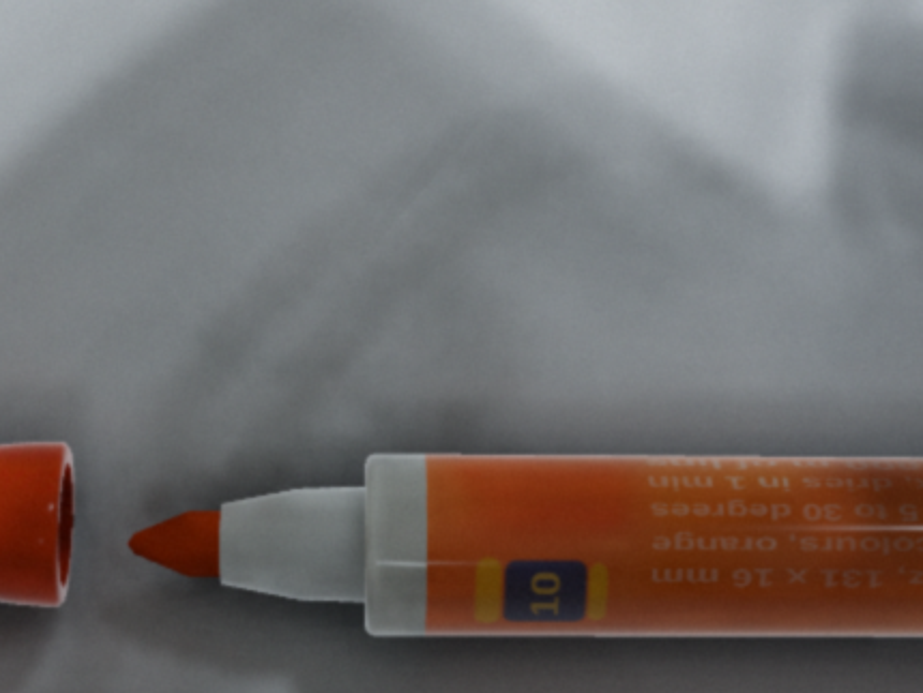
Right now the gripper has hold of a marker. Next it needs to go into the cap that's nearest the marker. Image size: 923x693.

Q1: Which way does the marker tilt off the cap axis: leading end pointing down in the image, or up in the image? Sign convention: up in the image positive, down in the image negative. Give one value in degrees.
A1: -1
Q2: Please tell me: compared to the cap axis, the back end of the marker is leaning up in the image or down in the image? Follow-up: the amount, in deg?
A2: up, 1 degree
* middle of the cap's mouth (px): (65, 524)
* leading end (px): (127, 543)
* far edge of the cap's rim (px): (71, 525)
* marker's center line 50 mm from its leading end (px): (678, 545)
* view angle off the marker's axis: 84 degrees
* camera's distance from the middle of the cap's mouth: 21.3 cm
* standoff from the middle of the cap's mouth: 6 mm
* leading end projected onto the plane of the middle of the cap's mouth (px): (66, 541)
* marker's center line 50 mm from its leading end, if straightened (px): (676, 558)
